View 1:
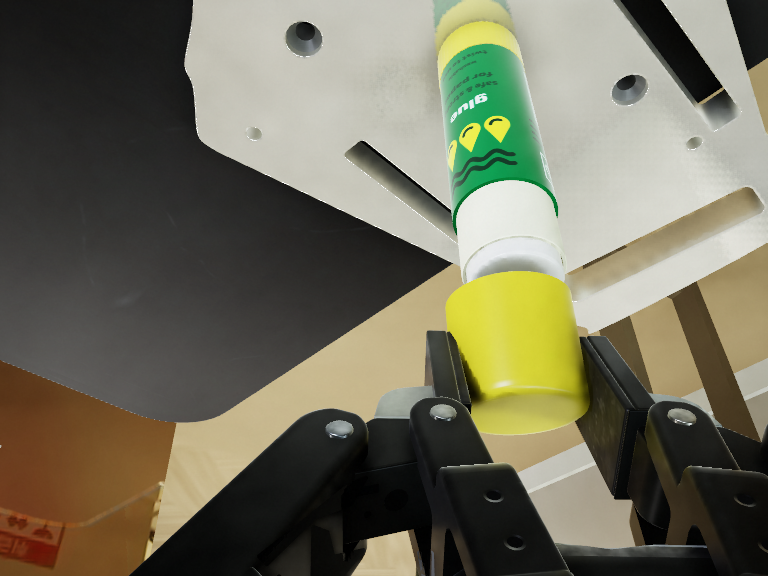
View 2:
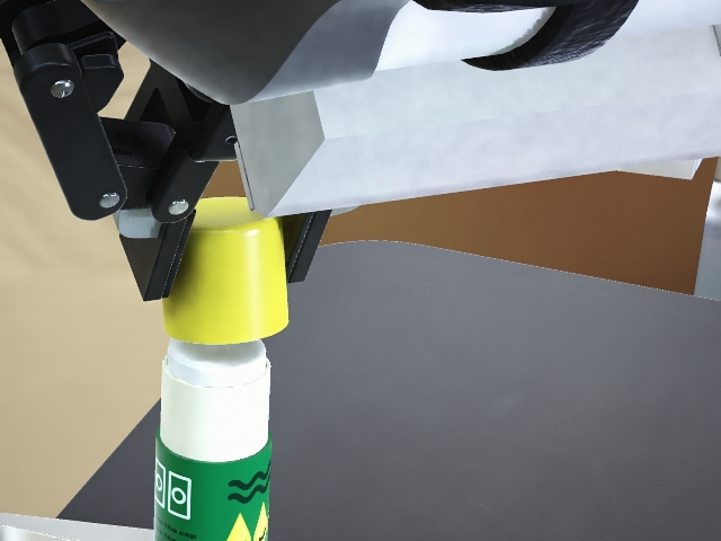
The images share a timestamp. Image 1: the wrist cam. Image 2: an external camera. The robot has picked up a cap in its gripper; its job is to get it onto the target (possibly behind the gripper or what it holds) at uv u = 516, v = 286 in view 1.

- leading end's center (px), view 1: [507, 303]
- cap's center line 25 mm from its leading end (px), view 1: [519, 397]
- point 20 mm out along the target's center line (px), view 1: [526, 350]
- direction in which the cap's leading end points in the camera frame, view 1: [-0.02, -0.86, 0.51]
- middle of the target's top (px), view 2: [217, 345]
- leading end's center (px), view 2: [226, 325]
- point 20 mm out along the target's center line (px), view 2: [219, 273]
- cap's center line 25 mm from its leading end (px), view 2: [220, 229]
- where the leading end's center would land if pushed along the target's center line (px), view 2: [225, 342]
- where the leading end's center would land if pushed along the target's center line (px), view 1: [505, 288]

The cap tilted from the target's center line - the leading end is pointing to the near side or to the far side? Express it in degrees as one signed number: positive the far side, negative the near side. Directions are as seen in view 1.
-10

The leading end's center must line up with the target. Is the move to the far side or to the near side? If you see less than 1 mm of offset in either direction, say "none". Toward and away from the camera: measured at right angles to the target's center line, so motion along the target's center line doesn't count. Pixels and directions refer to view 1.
none

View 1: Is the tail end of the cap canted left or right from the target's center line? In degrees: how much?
left, 1 degree

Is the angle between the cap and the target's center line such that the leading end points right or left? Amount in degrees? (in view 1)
right, 1 degree

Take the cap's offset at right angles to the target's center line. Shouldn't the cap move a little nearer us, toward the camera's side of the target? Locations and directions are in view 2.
Yes

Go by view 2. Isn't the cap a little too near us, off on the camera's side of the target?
No

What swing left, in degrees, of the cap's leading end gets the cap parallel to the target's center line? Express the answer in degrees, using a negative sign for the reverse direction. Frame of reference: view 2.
6

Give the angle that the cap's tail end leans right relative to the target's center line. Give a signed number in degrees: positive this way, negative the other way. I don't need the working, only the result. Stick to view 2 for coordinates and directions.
-6
